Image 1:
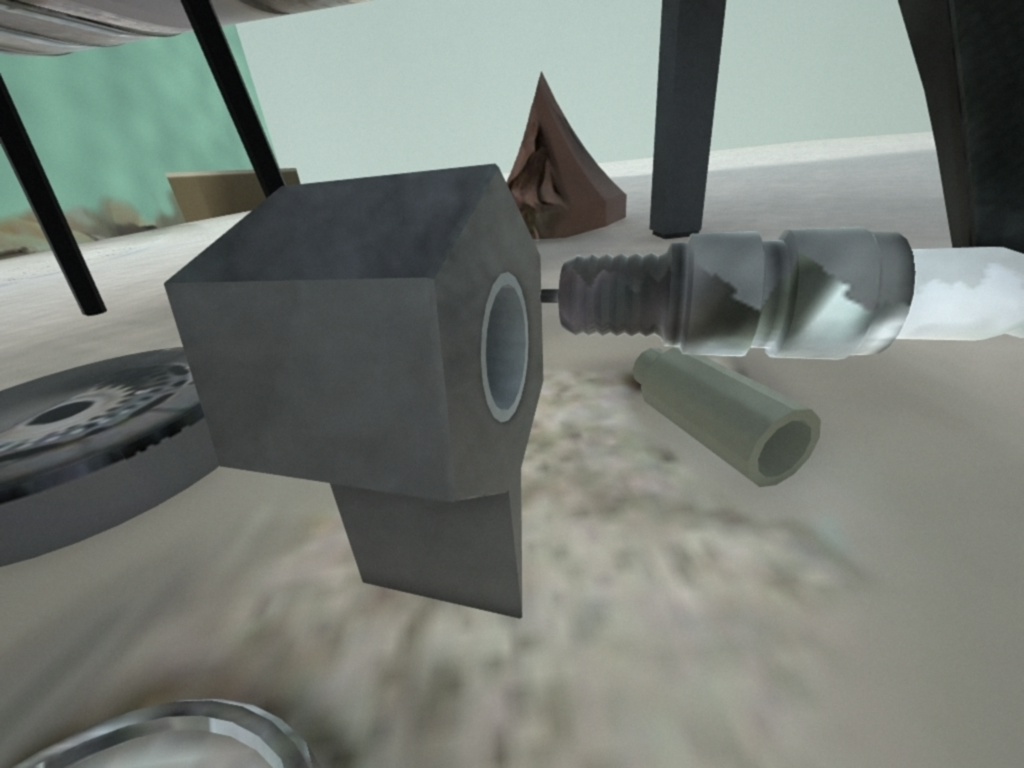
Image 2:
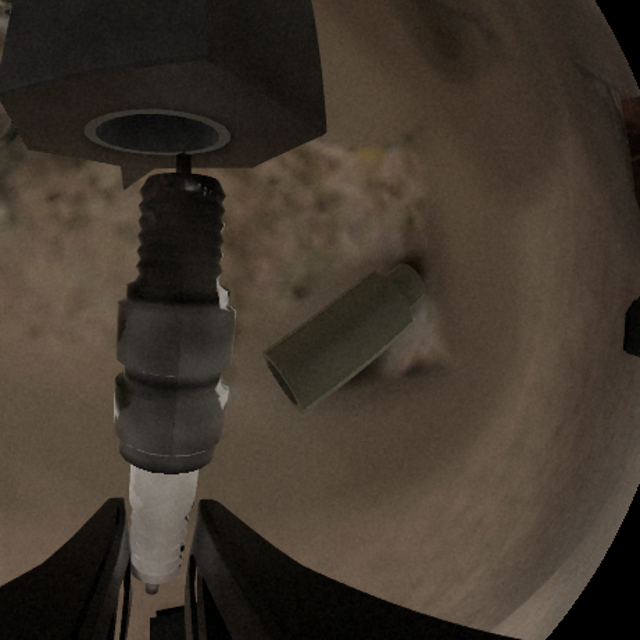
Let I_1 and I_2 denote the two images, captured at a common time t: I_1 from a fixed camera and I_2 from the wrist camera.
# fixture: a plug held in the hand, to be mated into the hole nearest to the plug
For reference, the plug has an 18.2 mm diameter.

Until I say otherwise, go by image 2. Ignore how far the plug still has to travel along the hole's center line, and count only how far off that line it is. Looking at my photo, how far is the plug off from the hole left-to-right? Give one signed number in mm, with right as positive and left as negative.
+4.5 mm

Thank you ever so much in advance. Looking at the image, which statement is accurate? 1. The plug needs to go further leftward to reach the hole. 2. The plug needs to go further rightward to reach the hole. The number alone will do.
1

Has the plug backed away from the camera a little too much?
No
